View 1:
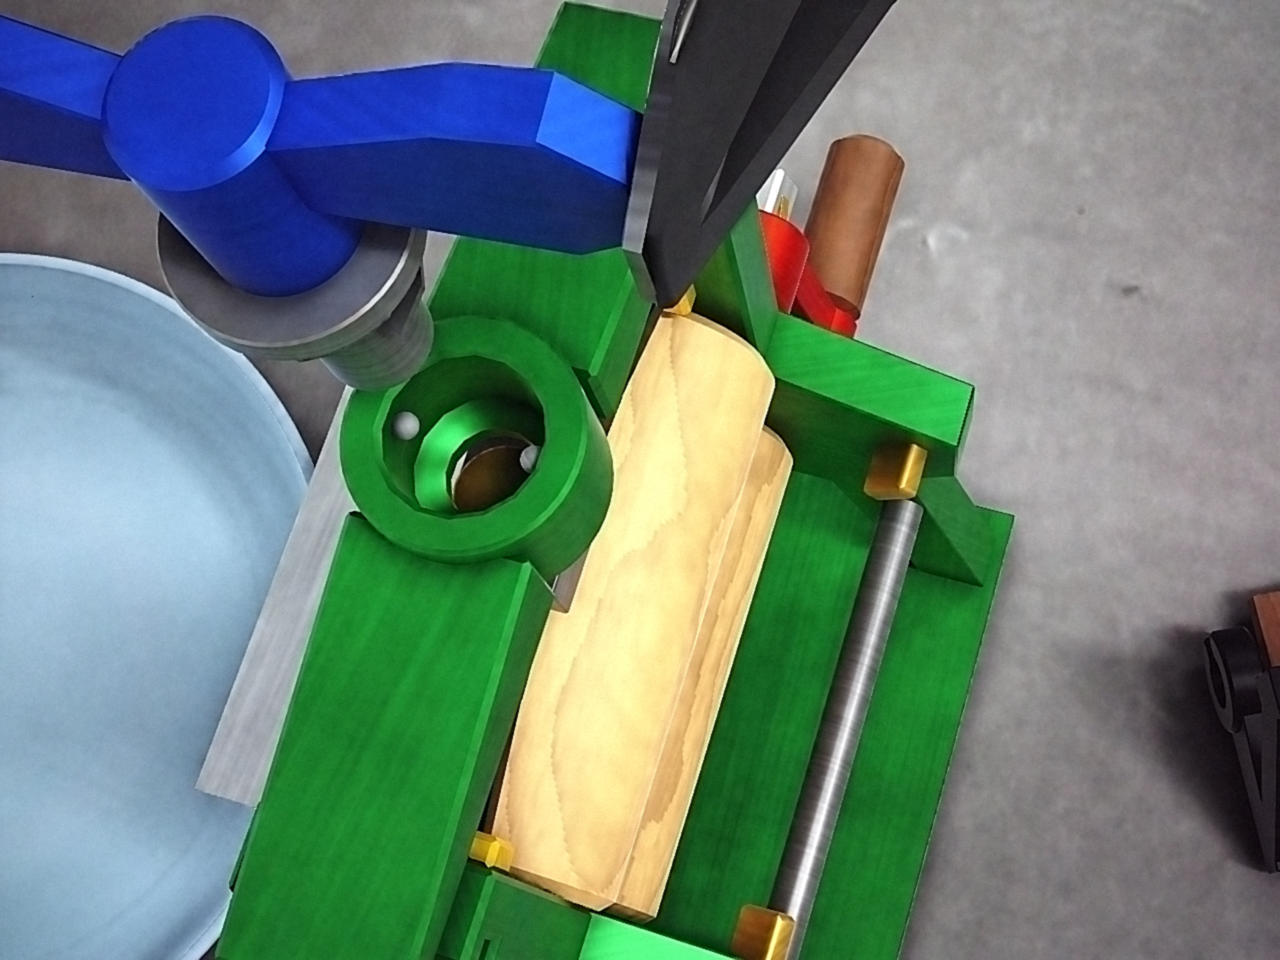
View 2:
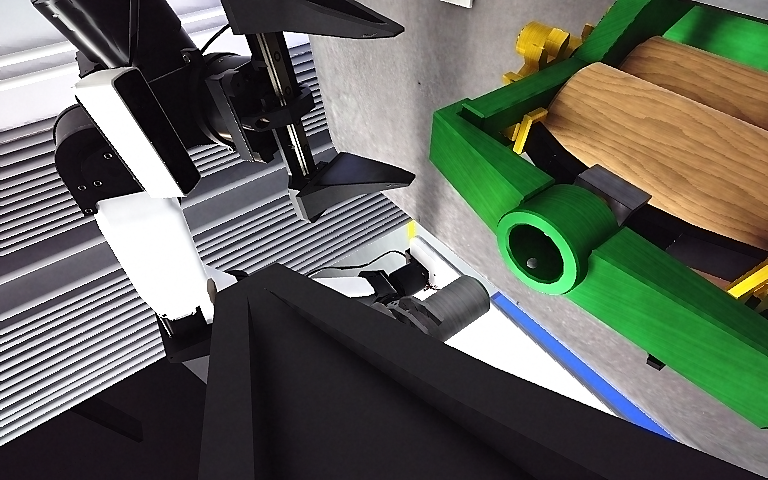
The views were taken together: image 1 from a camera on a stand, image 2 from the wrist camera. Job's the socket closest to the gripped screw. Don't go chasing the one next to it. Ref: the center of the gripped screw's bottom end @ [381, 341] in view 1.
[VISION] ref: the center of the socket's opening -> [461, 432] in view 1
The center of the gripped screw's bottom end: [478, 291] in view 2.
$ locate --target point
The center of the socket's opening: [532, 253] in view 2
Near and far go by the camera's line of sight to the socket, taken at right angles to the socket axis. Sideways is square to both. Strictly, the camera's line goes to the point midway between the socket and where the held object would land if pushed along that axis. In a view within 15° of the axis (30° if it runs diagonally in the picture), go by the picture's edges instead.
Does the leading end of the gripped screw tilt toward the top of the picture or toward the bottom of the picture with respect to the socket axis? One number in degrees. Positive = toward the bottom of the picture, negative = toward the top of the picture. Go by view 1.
-1
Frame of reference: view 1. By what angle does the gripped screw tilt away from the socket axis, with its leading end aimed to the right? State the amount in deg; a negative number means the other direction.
-1
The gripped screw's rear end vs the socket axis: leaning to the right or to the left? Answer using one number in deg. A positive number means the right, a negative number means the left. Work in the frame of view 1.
+1
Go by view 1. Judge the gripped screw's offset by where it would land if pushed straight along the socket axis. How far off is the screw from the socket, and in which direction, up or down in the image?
1.6 mm up
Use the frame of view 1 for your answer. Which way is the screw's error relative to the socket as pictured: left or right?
Left
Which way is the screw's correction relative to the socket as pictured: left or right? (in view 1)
Right
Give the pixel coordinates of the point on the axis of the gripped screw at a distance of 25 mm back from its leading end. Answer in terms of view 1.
[304, 243]
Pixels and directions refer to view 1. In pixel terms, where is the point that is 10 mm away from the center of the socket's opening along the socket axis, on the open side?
[439, 402]
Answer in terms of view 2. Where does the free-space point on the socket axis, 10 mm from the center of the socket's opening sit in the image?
[509, 269]
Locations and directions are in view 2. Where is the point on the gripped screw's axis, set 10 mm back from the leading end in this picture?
[450, 309]
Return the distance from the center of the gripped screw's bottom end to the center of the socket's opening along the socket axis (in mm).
24.5
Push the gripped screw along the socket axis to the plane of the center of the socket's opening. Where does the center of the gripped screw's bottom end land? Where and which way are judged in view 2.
[537, 250]
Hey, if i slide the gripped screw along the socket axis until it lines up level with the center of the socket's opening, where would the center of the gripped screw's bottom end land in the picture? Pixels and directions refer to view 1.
[442, 420]
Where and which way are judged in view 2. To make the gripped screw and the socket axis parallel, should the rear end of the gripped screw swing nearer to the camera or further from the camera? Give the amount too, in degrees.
1 degree nearer
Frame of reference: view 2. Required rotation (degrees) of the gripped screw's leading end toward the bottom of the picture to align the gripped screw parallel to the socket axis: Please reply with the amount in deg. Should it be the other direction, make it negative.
-1
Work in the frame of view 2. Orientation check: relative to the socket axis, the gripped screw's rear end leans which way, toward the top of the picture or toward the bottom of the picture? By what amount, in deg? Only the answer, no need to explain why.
1 degree up
